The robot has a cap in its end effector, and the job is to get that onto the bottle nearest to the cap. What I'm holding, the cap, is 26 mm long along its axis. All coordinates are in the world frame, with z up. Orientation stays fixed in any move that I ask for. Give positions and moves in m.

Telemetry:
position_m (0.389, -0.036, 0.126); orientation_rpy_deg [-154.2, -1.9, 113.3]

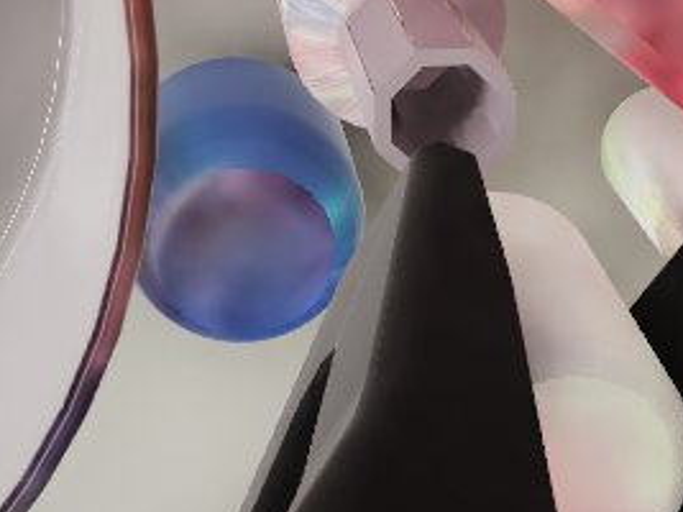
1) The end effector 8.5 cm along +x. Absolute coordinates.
(0.474, -0.036, 0.126)
